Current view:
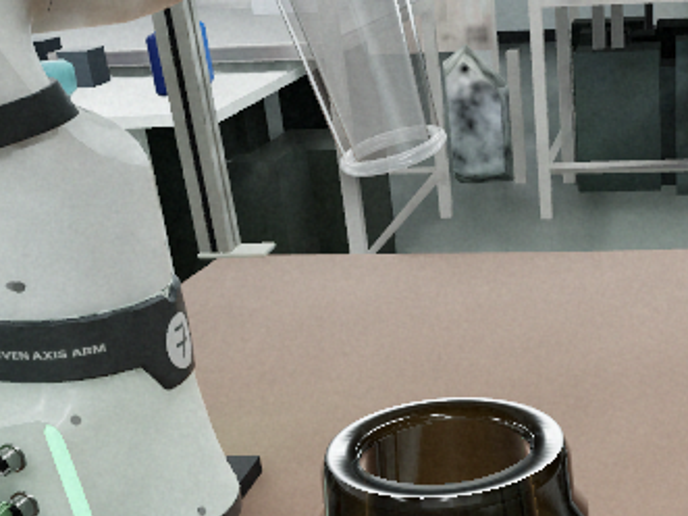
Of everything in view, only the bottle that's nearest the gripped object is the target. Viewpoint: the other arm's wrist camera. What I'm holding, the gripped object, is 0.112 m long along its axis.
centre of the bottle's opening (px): (445, 444)
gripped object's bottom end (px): (395, 157)
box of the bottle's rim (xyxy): [358, 410, 531, 483]
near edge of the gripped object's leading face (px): (397, 172)
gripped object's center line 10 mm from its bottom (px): (366, 67)
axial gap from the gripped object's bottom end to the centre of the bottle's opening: 31 mm
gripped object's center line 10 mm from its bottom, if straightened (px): (385, 63)
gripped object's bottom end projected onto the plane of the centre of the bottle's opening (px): (423, 411)
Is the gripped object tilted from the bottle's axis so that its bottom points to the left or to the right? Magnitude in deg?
right, 12°
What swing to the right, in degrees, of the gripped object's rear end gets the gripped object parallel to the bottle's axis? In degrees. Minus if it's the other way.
12
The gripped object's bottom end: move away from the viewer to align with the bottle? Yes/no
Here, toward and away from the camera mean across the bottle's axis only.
no
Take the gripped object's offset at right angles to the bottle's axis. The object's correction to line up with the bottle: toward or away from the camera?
Toward
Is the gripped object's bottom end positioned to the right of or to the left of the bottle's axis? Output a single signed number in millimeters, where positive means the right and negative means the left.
-2
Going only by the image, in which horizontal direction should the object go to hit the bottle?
Rightward
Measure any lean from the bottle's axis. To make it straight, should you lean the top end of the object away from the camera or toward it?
away
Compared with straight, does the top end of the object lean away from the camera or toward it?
toward
